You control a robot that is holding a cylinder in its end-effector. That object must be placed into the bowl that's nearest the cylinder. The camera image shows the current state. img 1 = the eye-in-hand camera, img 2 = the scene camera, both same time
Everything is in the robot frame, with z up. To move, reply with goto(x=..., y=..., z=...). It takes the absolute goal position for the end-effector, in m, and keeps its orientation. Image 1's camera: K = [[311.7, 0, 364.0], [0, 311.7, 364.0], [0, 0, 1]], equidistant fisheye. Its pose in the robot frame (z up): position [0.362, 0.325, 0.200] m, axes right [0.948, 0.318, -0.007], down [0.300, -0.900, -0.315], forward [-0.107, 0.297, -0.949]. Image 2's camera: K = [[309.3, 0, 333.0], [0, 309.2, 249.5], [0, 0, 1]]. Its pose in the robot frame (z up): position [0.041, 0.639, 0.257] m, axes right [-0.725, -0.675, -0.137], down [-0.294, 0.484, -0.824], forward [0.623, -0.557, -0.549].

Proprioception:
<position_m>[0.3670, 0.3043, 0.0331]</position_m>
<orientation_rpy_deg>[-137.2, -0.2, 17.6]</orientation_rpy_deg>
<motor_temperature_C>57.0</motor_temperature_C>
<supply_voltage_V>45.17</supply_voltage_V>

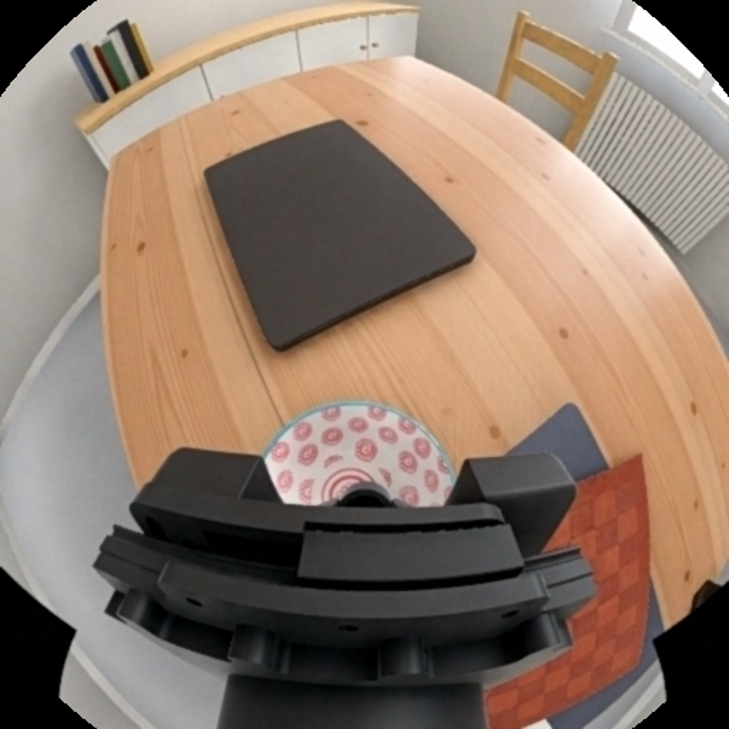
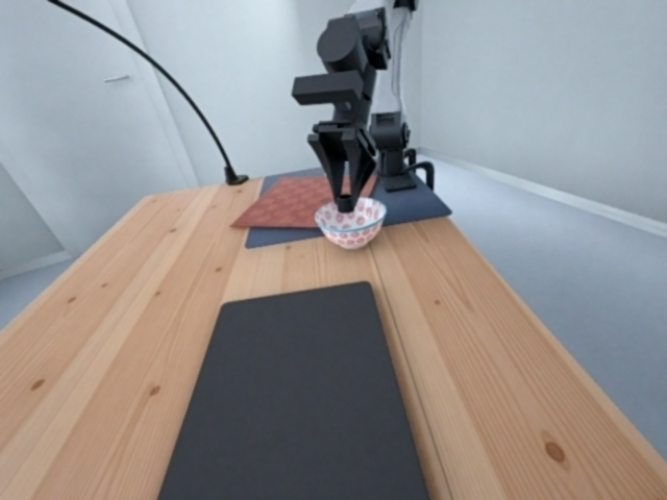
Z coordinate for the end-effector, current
0.0331 m
